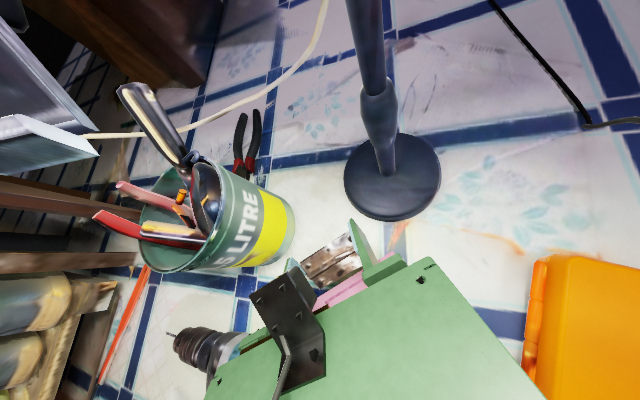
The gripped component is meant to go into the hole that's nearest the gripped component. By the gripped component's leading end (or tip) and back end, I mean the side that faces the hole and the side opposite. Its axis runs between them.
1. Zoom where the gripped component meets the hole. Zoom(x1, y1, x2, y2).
zoom(300, 230, 400, 330)
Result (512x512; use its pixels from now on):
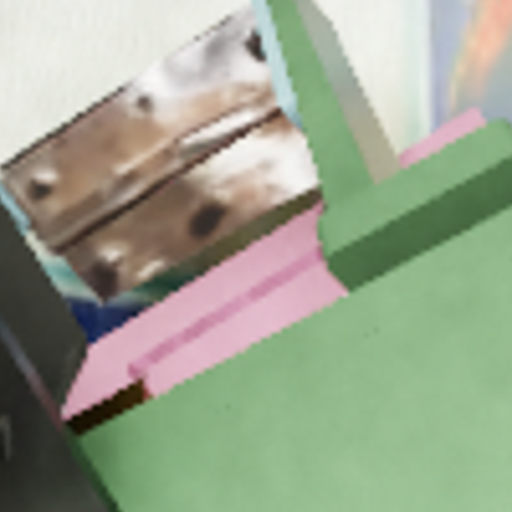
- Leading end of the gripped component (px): (239, 228)
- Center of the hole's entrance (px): (278, 278)
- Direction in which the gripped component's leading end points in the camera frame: [0.58, 0.81, 0.09]
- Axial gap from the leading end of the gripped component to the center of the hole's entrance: 9.5 mm
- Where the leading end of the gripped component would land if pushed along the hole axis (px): (265, 262)
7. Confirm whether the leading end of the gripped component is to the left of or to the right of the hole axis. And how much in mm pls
0.1 mm left
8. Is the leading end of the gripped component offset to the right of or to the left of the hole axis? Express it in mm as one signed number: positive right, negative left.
-0.1
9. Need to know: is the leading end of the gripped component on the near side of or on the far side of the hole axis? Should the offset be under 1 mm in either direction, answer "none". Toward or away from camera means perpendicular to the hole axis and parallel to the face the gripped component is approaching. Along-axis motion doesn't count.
Far side
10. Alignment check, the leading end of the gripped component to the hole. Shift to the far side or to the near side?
Near side
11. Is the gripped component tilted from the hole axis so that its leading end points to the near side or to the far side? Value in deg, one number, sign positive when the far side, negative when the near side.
-1
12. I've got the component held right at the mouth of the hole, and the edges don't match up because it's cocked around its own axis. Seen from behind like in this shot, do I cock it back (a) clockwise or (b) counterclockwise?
b
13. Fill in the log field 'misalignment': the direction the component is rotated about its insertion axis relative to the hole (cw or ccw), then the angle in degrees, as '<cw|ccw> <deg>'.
cw 4
